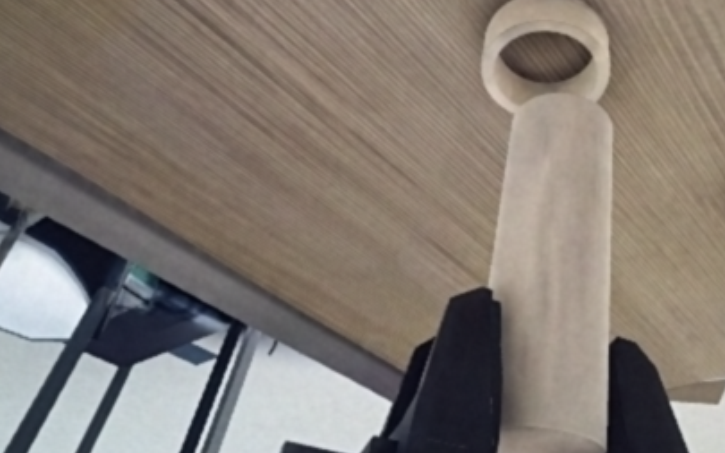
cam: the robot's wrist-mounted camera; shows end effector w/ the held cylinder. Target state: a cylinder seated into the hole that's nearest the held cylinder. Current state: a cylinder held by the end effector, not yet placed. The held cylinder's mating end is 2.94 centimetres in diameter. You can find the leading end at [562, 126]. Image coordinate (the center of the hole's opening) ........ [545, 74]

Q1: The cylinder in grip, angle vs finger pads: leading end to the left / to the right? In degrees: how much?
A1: 0.4° left
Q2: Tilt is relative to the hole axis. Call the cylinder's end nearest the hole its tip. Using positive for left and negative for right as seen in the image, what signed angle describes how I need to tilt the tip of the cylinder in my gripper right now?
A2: 2.9°
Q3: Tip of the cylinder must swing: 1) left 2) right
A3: 1
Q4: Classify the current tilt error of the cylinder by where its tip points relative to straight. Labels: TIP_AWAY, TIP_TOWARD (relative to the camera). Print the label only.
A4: TIP_TOWARD
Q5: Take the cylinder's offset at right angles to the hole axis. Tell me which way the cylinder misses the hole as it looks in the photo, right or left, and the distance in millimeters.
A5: Right, 5.7 millimeters
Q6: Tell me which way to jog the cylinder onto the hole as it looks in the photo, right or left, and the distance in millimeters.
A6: Left, 5.7 millimeters
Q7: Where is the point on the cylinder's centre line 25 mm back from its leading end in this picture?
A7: [556, 195]
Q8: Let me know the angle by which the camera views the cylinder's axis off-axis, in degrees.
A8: 48.7
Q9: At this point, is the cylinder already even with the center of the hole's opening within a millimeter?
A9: no
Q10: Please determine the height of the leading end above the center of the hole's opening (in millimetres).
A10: 23.2
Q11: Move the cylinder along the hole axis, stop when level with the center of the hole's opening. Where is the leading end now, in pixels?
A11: [562, 75]
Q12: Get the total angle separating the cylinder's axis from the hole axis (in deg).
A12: 5.8
